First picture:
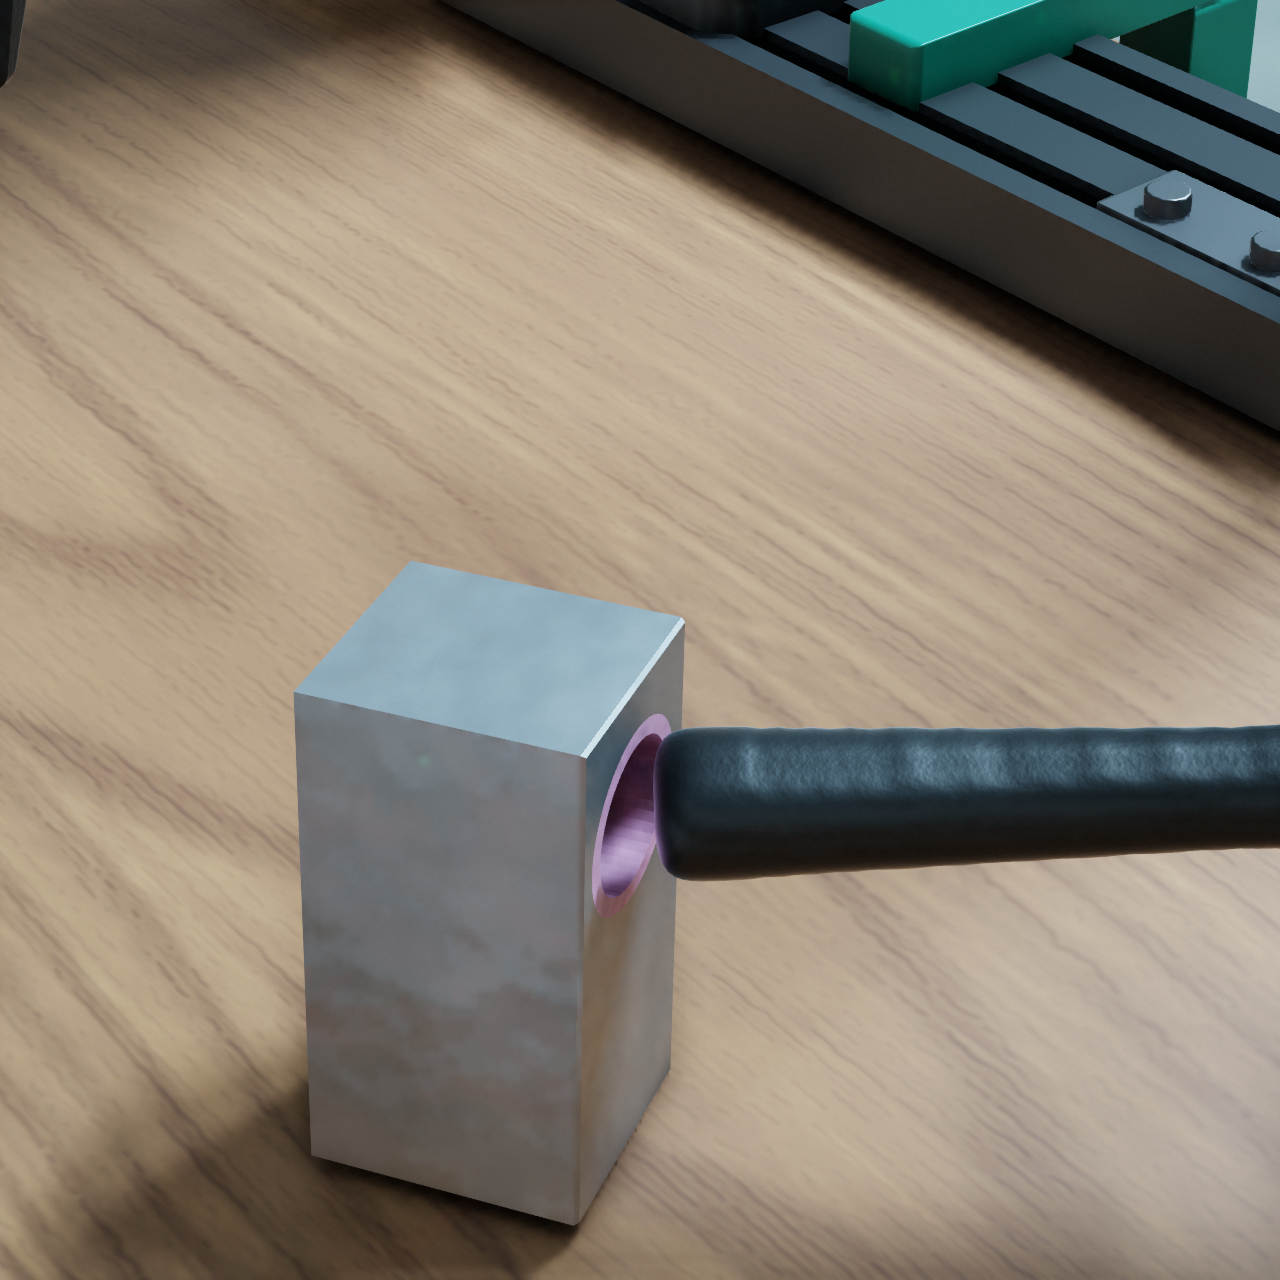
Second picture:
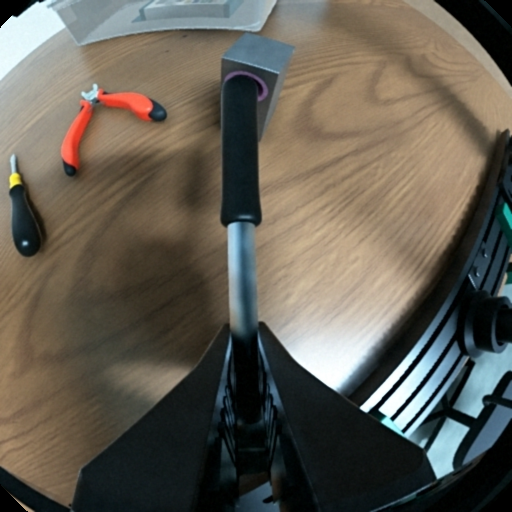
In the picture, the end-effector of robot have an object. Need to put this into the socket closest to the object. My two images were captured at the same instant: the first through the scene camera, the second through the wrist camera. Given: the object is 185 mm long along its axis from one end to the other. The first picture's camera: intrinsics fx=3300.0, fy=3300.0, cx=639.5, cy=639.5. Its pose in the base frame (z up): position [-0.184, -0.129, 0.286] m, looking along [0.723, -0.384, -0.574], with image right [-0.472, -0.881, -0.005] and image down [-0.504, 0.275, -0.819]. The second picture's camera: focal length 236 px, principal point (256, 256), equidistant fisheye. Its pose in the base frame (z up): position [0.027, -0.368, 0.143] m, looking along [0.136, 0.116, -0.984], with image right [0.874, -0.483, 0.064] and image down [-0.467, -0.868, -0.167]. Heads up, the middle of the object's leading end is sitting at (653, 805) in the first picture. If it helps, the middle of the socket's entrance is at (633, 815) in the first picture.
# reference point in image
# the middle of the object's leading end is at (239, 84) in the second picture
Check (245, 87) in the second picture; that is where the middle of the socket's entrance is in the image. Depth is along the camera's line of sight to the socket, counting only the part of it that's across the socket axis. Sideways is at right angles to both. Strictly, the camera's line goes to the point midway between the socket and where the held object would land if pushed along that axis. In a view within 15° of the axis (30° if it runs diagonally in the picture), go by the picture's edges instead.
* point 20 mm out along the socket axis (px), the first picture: (797, 853)
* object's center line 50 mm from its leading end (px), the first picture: (1091, 792)
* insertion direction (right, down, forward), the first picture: [-0.94, -0.20, 0.29]
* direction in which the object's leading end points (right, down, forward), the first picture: [-1.00, 0.03, 0.00]
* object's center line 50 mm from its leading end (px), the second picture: (239, 153)
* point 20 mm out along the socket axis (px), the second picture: (231, 108)
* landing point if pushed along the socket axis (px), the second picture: (242, 81)
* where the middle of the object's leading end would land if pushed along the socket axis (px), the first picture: (626, 798)
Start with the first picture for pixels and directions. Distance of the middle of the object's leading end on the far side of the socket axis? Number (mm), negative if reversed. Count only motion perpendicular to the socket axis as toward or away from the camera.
-4
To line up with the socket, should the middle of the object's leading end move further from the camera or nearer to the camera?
further
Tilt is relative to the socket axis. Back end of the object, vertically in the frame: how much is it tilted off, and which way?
14.5°, up
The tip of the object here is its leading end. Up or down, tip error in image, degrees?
Down 14.5°
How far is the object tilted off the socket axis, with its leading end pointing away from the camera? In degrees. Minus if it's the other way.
-16.5
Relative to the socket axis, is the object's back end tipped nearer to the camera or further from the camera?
further
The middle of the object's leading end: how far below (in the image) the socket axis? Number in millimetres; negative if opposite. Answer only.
-2
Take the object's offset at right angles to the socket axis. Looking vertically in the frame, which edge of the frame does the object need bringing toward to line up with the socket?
The bottom edge
